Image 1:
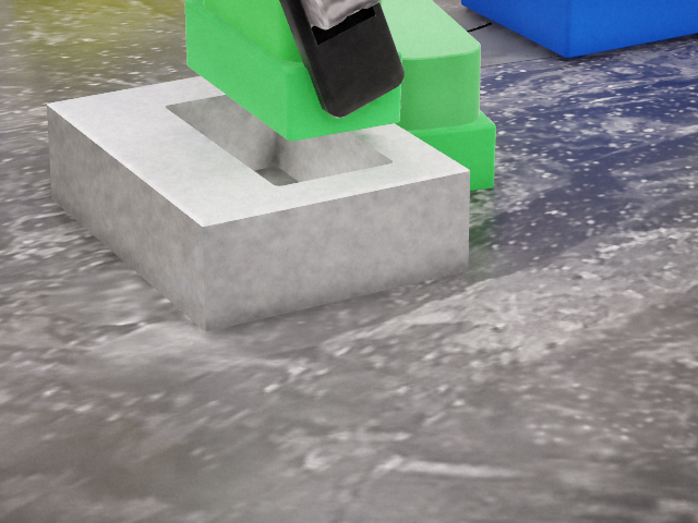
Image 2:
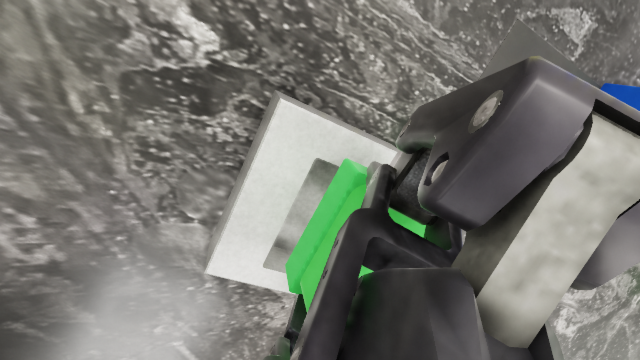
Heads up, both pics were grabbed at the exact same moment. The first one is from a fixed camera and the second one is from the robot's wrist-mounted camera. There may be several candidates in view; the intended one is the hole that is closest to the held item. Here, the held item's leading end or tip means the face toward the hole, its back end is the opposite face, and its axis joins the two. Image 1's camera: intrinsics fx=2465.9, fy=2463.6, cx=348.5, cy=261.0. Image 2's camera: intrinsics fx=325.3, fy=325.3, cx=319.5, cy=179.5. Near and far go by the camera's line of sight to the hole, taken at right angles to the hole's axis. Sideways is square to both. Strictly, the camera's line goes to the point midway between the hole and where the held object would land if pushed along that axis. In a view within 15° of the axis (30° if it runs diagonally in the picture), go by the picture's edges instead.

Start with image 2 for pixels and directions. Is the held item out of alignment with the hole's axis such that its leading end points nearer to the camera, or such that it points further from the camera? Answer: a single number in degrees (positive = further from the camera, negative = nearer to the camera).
-1
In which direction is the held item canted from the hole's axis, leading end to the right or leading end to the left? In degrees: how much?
0°
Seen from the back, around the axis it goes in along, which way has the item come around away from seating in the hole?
Clockwise
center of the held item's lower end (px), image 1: (290,92)
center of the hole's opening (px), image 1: (275,133)
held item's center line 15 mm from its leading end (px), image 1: (290,37)
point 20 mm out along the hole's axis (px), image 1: (274,59)
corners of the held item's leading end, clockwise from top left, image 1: (185,65), (291,48), (402,122), (289,142)
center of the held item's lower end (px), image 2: (340,225)
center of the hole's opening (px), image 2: (316,224)
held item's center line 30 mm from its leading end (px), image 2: (360,262)
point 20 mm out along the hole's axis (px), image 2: (325,247)
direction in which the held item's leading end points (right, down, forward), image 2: [-0.21, -0.39, 0.90]
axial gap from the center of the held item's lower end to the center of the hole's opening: 7 mm
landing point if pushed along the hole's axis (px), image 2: (336,217)
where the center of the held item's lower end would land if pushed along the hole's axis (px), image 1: (290,119)
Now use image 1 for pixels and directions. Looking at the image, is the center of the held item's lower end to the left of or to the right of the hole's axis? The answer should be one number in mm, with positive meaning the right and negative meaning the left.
4
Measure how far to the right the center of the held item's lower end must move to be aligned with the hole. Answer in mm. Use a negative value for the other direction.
-4
